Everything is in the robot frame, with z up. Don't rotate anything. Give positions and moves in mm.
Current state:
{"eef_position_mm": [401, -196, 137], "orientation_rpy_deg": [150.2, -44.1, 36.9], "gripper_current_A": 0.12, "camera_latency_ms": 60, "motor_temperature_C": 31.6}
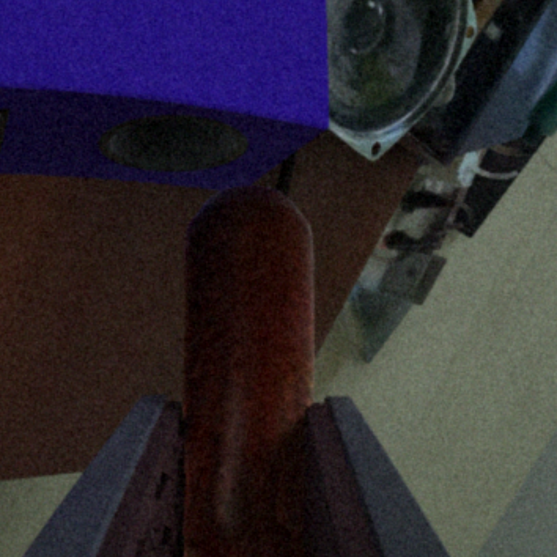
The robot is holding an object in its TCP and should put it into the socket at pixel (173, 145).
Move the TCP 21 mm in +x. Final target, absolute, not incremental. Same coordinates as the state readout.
[422, -196, 137]
